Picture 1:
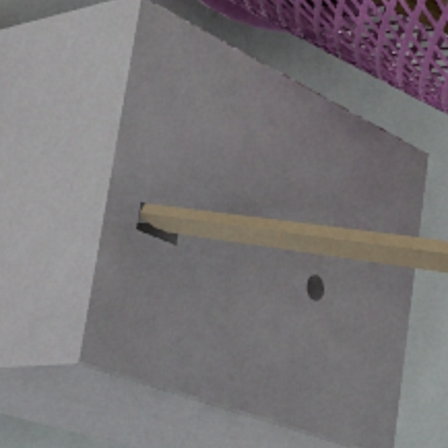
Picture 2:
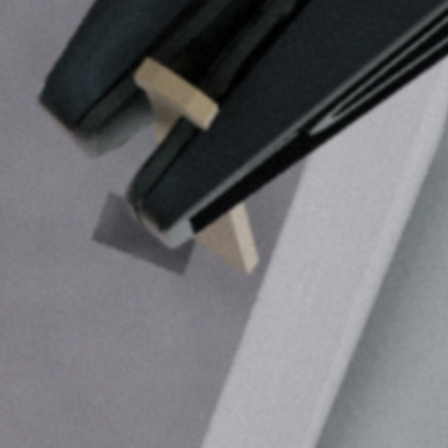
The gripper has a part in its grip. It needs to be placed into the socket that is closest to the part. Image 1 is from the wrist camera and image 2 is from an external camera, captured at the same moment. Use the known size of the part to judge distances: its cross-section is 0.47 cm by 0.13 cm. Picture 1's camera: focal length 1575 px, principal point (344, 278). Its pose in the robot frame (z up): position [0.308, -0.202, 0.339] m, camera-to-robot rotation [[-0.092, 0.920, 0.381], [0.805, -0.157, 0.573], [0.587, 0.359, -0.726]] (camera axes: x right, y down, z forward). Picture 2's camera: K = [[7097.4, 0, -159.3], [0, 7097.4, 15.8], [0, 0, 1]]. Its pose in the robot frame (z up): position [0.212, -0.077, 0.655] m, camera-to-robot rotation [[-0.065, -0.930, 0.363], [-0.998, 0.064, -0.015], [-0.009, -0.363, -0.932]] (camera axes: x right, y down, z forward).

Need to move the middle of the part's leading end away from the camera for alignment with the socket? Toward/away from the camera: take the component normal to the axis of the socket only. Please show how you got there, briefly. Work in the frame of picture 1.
Picture 1: leading end at (149, 216), socket at (158, 223)
Picture 2: leading end at (226, 250), socket at (146, 233)
Let g be the gap along the axis, d the offset away from picture 1's camera, and s the offset downward in picture 1
s ≈ -1.0 mm
In picture 1 it looks -1.1 mm out along the axis: 0.69 g + 0.72 d = -1.1
In picture 2 it looks -4.9 mm out along the axis: 0.21 g + 0.93 d - 0.29 s = -4.9
Solving: g = 5.5 mm, d = -6.8 mm
=> Yes
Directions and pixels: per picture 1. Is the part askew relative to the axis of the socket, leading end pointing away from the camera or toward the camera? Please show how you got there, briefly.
Leading end at (149, 216)
30 mm back along its center line: (306, 238)
If it were straight, that would be at (336, 192)
The difference has a component of 30.1 px toward the camera
At about 5.95 px/mm, that's 30.1 / 5.95 = 5.1 mm
Its back end leans asin(5.1 / 30) = 10° that way, so its leading end points away from the camera
=> Away
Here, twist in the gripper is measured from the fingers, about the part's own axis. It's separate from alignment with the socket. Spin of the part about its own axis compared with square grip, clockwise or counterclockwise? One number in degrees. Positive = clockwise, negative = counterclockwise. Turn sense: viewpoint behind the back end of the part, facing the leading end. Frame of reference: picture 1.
-9
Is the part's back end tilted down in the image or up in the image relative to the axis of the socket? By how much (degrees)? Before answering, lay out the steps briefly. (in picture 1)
Leading end at (149, 216)
30 mm back along its center line: (306, 238)
If it were straight, that would be at (336, 192)
The difference has a component of 41.2 px down in the image
At about 9.2 px/mm, that's 41.2 / 9.2 = 4.5 mm
Its back end leans asin(4.5 / 30) = 9° that way, so its leading end points up in the image
=> Down, 9°
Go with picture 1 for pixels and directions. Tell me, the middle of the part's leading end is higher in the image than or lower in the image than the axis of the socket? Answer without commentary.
Higher
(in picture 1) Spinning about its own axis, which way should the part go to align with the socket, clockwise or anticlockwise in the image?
It should go anticlockwise.
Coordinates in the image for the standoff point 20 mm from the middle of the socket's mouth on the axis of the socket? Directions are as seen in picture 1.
(274, 209)
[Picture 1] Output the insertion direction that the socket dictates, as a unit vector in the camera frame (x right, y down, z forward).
[-0.77, 0.06, 0.64]
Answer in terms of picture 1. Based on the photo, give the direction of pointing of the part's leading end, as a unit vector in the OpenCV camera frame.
[-0.66, -0.11, 0.74]
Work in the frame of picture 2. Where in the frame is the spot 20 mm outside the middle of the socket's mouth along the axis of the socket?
(87, 253)
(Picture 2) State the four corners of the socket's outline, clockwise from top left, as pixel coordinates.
(109, 190), (201, 227), (183, 275), (91, 239)
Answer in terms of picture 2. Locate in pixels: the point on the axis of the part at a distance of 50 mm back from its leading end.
(205, 185)
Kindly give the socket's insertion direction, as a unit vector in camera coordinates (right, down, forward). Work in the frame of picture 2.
[0.24, -0.04, 0.97]
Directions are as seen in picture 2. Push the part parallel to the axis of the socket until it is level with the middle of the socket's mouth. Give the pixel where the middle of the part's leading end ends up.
(241, 245)
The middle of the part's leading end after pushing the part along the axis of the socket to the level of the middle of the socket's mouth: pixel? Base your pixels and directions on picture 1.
(117, 220)
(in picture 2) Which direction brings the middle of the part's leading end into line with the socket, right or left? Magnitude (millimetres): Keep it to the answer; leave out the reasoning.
Left, 6.9 mm
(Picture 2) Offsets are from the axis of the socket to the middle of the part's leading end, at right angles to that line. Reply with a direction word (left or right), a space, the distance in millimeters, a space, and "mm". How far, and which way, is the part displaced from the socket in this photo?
right 6.9 mm
